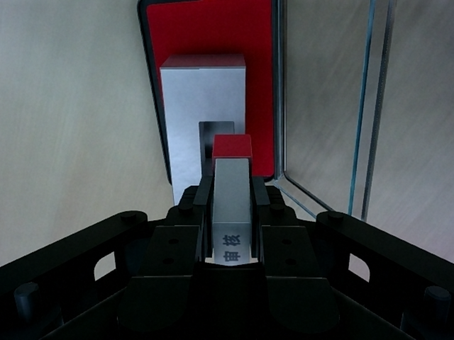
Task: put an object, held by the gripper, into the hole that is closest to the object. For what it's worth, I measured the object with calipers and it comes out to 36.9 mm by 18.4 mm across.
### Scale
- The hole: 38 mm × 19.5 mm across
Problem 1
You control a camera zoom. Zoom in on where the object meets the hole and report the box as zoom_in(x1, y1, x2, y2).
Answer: zoom_in(120, 60, 350, 290)
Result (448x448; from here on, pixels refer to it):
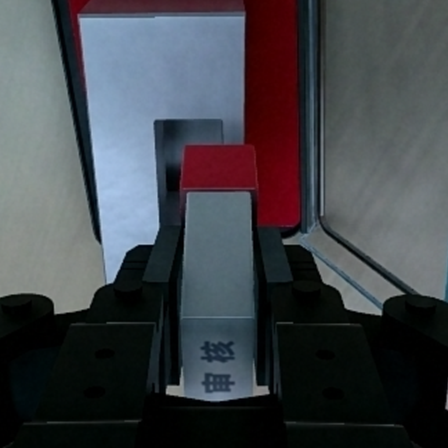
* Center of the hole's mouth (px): (190, 180)
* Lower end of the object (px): (219, 203)
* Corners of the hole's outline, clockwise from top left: (153, 119), (223, 118), (223, 236), (160, 237)
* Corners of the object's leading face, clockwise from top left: (183, 144), (254, 143), (251, 257), (188, 257)
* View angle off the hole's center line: 25°
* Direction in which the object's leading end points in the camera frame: [0.02, -0.55, 0.83]
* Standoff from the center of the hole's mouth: 14 mm

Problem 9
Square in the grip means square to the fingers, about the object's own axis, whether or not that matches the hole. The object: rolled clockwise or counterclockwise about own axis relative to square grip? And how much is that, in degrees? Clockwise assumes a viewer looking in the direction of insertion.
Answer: 0°

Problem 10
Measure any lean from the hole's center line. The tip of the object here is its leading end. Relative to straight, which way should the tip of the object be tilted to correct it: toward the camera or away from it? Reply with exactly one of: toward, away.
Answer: away
